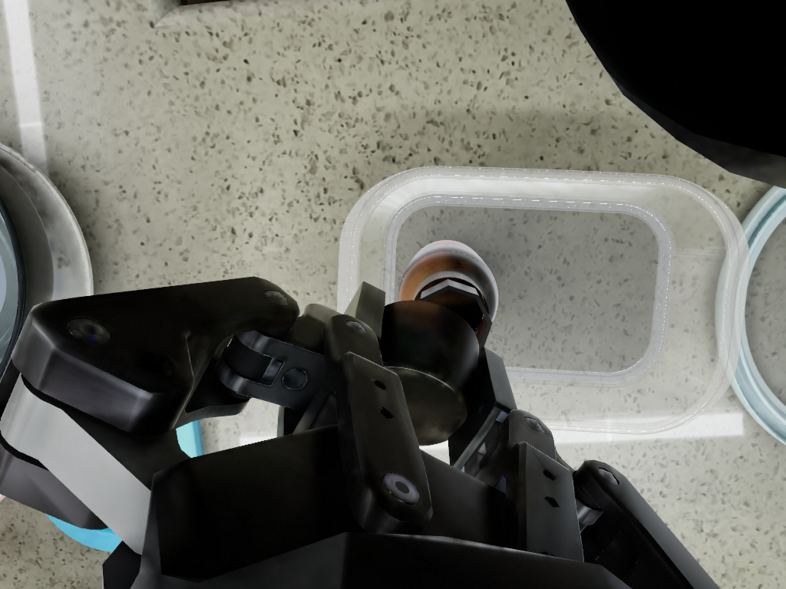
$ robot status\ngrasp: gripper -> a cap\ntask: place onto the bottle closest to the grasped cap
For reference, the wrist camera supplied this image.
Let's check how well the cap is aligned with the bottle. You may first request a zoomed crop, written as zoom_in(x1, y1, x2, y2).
zoom_in(320, 180, 540, 400)
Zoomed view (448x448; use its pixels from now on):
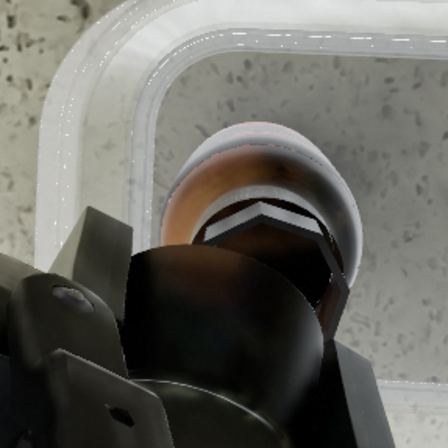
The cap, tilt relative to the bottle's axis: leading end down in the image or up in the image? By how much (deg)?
up, 33 degrees
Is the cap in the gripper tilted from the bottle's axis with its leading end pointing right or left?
right
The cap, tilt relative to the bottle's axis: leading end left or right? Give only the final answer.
right
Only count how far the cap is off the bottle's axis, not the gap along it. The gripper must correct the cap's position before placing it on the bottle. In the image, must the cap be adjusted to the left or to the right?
To the right
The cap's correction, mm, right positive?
9 mm
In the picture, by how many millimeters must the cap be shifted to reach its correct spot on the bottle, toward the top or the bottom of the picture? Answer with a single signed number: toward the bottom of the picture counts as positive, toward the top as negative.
+1 mm
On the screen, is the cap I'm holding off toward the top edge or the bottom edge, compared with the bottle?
top
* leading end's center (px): [206, 331]
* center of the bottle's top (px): [266, 296]
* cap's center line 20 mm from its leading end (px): [176, 437]
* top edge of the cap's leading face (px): [191, 241]
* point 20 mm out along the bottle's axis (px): [268, 318]
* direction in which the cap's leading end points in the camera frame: [0.23, -0.64, 0.73]
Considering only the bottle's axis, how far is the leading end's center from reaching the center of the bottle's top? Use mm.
Can't tell exactly from nearly end-on: roughly 26 to 49 mm. A look from the side would settle it.
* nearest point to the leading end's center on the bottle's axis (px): [270, 341]
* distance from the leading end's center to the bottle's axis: 9 mm
